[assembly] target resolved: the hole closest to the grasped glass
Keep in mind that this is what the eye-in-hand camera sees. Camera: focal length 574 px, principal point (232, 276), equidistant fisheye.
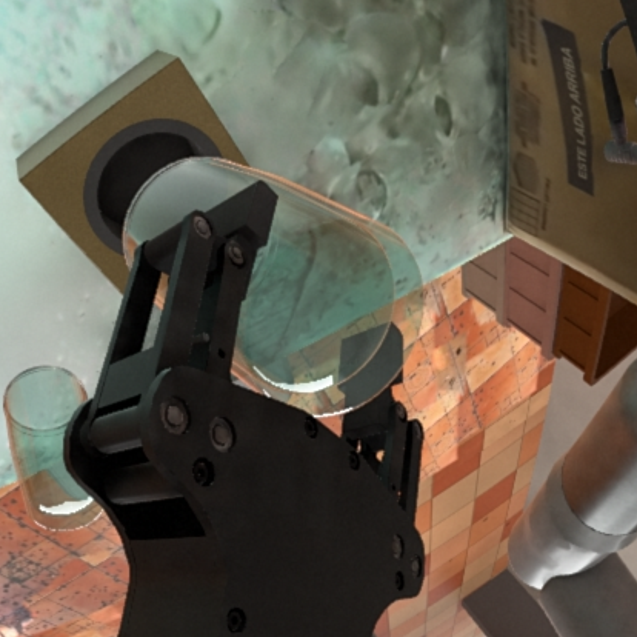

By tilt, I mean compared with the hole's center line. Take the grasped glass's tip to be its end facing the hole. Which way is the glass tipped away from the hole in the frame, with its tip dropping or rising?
dropping

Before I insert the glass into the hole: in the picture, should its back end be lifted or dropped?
Dropped

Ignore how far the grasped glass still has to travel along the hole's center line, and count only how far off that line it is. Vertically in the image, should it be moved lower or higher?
Lower

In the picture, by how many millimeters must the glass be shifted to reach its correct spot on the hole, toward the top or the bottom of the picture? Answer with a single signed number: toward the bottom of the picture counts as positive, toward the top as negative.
+15.8 mm

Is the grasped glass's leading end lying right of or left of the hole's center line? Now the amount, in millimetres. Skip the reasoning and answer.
left, 8.5 mm
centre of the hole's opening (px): (157, 192)
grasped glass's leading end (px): (199, 235)
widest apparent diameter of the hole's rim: 123 px
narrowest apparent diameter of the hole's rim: 111 px
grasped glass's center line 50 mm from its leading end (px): (247, 264)
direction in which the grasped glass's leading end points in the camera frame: [-0.37, -0.26, 0.89]
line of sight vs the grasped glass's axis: 22°
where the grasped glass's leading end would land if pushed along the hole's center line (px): (141, 168)
